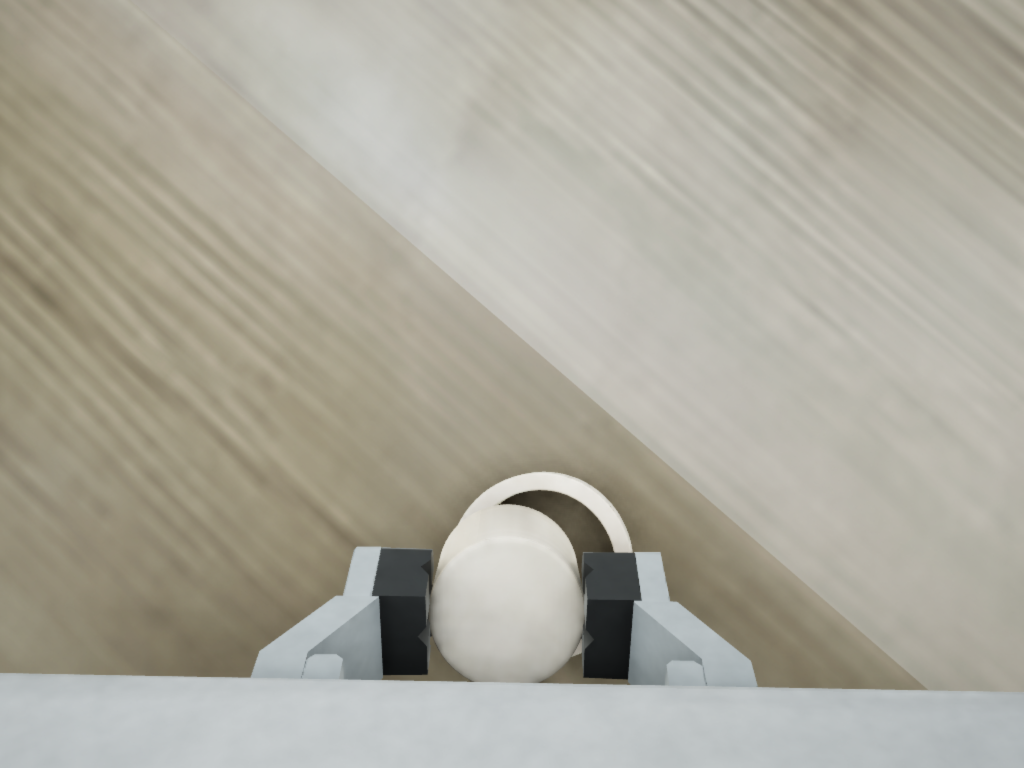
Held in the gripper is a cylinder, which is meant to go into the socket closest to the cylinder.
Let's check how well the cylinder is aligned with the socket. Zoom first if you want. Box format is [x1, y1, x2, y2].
[240, 400, 560, 720]
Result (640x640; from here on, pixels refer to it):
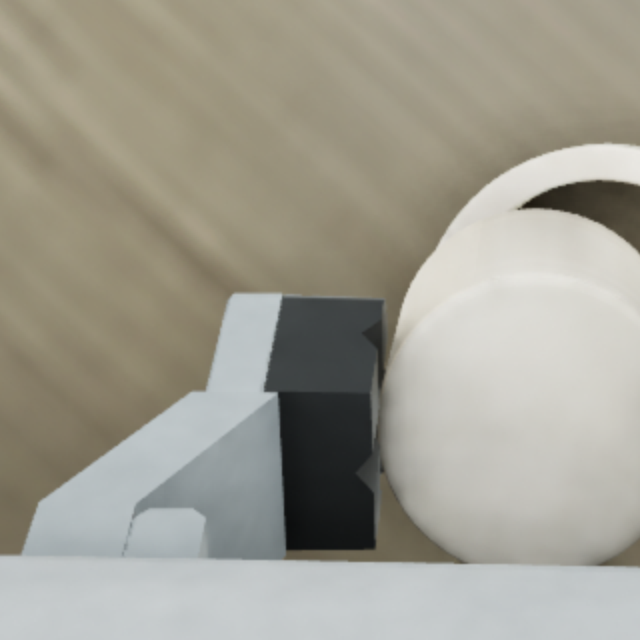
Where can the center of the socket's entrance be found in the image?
(599, 333)
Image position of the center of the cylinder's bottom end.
(536, 343)
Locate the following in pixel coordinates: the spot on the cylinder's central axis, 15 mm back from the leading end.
(534, 385)
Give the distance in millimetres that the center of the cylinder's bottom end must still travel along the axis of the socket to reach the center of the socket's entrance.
Unclear when looking along the axis: roughly 0 to 16 mm. A side view would settle it.
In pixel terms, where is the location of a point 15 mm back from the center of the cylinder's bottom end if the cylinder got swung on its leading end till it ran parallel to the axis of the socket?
(521, 359)
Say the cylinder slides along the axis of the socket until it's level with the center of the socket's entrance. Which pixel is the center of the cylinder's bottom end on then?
(542, 336)
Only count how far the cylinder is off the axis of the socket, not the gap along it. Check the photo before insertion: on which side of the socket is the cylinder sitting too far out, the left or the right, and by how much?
The left, 6 mm
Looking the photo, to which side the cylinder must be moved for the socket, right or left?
Right
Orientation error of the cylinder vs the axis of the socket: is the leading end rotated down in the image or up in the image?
up
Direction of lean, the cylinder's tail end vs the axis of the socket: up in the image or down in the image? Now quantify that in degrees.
10 degrees down
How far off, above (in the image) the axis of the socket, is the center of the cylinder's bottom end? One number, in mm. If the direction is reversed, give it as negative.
0
